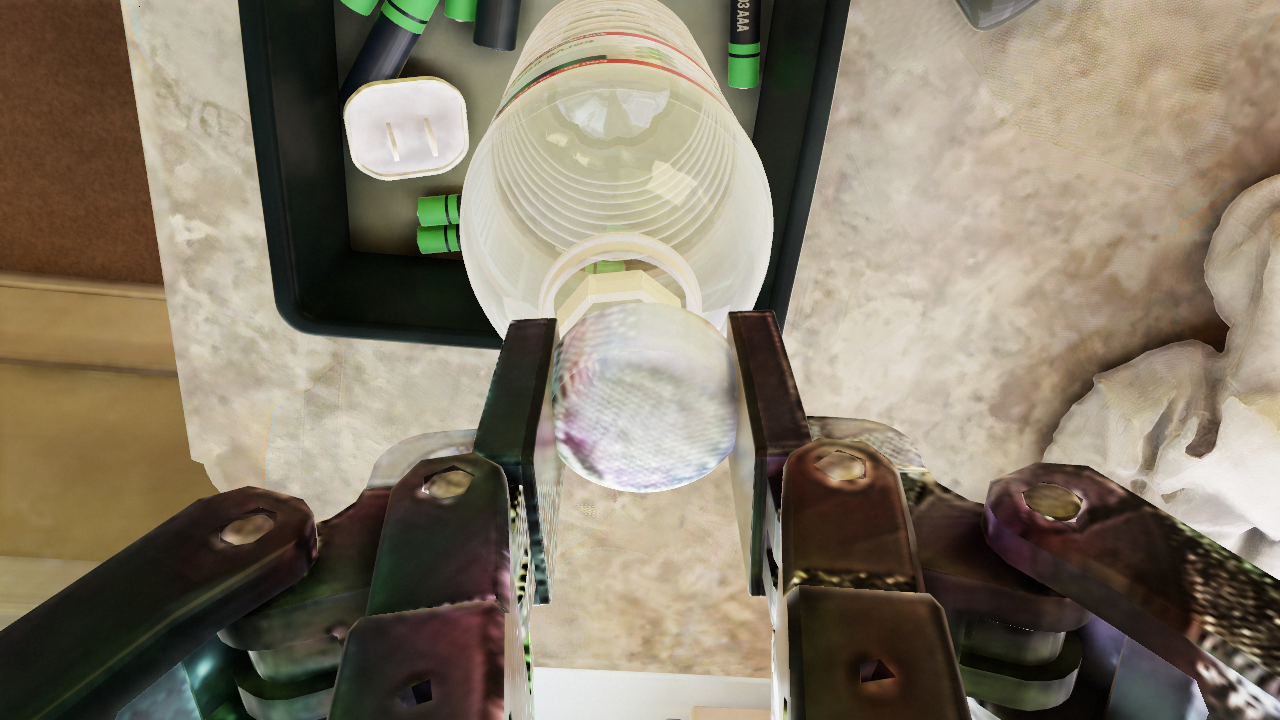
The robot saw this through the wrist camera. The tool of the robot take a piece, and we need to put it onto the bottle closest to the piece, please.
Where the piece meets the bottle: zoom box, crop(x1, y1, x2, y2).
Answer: crop(450, 130, 850, 530)
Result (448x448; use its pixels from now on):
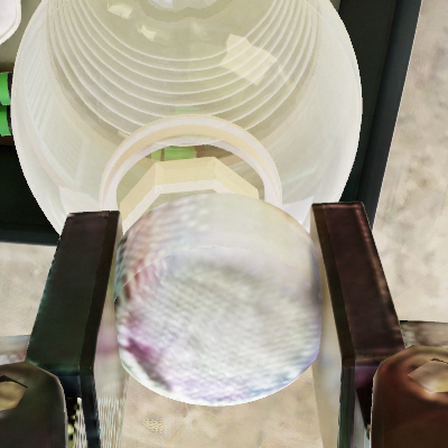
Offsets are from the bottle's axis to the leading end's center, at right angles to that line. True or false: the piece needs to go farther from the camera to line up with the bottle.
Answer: True
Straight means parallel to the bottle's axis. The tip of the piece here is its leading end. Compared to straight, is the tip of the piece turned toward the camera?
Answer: Yes
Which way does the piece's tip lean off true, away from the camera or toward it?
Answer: Toward
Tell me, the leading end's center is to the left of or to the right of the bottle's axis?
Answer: Right
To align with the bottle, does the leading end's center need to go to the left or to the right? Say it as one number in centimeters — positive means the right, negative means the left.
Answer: -0.29
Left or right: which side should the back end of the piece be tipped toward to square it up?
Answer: Right
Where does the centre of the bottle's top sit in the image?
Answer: [192, 246]
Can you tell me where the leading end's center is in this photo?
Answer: [216, 277]
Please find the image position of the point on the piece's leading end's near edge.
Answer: [211, 191]
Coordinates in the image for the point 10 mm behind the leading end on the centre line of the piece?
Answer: [217, 332]
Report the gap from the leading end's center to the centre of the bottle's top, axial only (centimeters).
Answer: 1.47
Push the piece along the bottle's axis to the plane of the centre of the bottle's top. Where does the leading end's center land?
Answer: [211, 224]
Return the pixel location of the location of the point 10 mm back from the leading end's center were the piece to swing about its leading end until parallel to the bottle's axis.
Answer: [219, 320]
